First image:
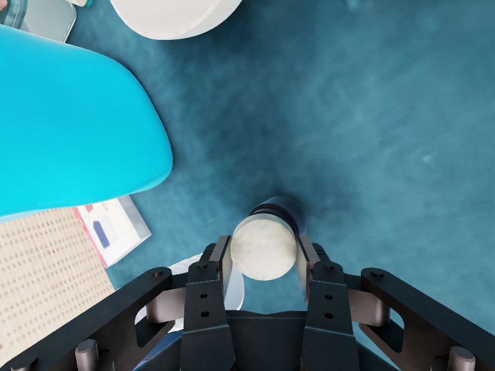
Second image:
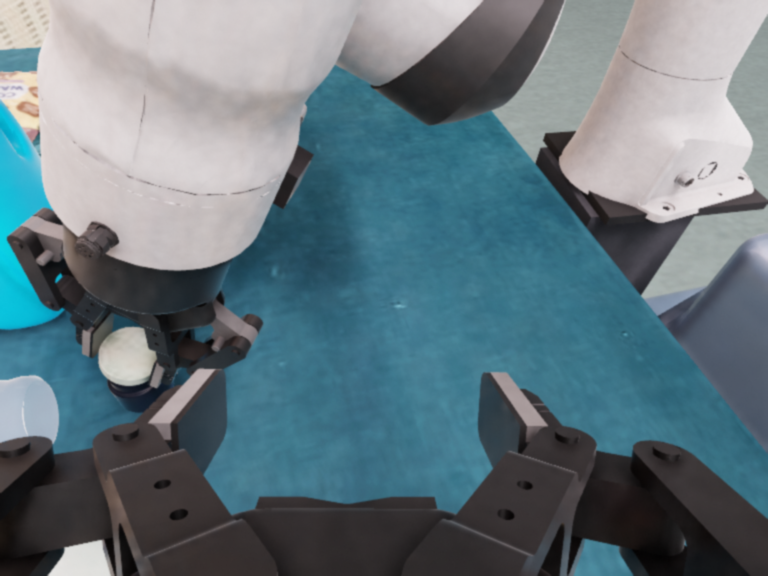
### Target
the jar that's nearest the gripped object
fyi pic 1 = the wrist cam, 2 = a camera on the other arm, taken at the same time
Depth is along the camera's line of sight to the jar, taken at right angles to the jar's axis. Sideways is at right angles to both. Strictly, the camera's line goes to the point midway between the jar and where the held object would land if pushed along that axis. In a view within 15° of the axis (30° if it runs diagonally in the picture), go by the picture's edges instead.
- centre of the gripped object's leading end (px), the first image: (263,243)
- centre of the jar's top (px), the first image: (265,236)
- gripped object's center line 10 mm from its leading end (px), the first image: (263,250)
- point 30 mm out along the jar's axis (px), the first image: (243,256)
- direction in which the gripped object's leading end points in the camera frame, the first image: [0.05, -0.23, 0.97]
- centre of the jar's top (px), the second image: (132,365)
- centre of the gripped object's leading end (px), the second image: (131,358)
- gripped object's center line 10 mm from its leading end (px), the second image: (132,352)
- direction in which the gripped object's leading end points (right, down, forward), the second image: [-0.44, 0.50, 0.74]
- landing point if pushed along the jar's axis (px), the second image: (136,366)
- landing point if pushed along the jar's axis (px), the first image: (269,237)
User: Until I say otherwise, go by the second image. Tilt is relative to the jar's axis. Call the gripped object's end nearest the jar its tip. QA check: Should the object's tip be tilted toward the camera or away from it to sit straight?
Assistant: The tip should be tilted 21° toward the camera.
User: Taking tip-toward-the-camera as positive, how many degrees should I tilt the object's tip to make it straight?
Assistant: 21 degrees
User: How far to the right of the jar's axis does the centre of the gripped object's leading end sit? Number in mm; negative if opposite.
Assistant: +1.9
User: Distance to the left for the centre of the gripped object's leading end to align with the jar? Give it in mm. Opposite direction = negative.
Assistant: +1.9
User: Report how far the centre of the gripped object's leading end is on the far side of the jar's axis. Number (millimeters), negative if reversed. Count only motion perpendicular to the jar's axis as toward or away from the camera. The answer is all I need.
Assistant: -2.5
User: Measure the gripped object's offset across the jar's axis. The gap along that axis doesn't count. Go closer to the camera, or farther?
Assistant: Farther.
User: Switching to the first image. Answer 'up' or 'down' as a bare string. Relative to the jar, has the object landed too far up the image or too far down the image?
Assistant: down
